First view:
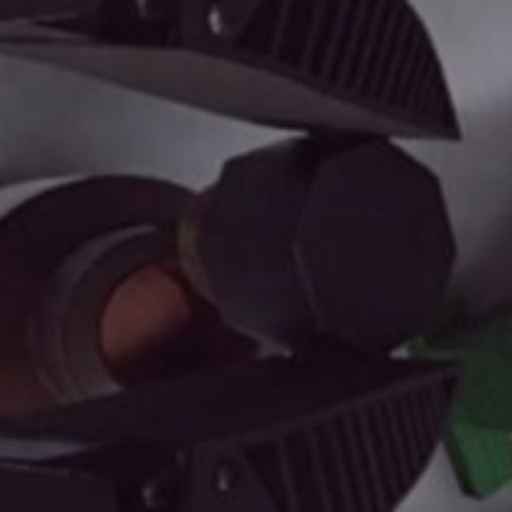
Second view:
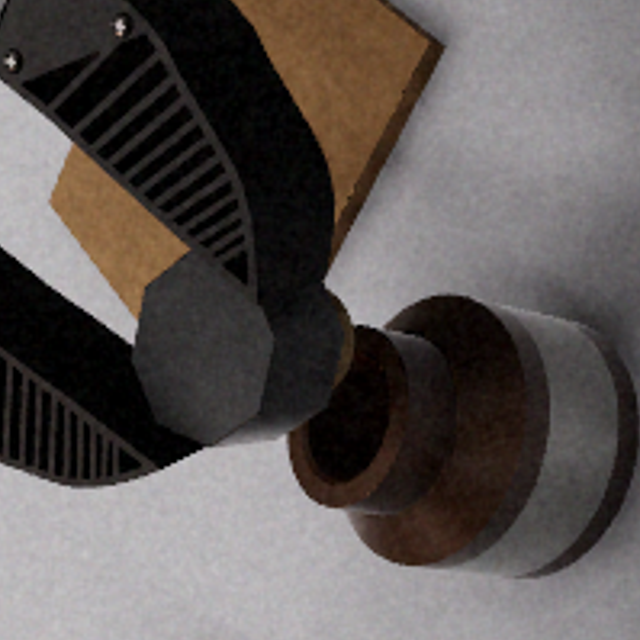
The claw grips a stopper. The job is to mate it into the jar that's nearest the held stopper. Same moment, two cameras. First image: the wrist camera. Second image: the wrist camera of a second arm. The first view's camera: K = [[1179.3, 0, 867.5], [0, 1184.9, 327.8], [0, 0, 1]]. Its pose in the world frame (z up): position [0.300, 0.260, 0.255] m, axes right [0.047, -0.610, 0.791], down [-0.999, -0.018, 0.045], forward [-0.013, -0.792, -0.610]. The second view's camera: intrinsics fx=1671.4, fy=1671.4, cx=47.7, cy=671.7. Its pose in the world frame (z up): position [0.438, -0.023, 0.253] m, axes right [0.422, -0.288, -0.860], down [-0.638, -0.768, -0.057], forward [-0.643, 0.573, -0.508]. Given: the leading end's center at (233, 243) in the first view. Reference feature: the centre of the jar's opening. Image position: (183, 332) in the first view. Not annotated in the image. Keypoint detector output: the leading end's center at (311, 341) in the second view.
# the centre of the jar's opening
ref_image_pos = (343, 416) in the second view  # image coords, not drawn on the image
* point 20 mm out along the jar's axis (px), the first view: (241, 338)
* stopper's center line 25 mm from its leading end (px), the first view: (362, 247)
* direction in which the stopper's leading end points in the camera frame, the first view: [-0.94, -0.05, 0.35]
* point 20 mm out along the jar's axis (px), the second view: (258, 401)
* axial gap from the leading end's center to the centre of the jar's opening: 17 mm
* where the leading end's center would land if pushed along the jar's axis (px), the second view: (385, 356)
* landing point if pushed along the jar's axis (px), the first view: (184, 243)
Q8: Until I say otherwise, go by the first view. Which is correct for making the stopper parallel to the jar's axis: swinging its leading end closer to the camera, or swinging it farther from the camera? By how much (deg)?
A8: farther, 17°
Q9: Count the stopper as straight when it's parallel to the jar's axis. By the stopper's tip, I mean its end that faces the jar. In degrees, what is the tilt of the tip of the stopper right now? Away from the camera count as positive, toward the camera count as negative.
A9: -17°
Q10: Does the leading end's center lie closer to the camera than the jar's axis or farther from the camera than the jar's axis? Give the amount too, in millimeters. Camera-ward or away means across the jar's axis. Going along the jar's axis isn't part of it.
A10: closer, 1 mm
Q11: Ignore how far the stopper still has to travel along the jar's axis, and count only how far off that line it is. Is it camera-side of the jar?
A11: Yes.
